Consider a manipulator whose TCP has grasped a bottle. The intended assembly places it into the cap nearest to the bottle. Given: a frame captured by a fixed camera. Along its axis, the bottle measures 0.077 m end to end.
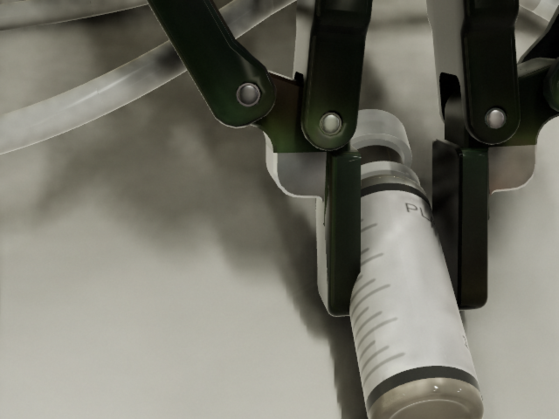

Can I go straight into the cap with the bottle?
Yes. It's lined up and straight, so push it straight in.
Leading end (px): (371, 167)
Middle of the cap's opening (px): (370, 164)
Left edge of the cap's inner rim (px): (336, 171)
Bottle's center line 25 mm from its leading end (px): (387, 238)
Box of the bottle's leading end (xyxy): [339, 144, 402, 189]
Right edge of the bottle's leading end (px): (402, 160)
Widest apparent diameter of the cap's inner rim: 69 px
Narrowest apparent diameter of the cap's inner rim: 49 px
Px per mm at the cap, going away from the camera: 2.7
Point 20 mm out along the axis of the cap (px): (382, 220)
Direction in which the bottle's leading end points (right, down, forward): [-0.09, -0.72, 0.69]
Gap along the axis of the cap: 1 mm
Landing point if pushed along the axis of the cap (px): (370, 164)
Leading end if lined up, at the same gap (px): (370, 167)
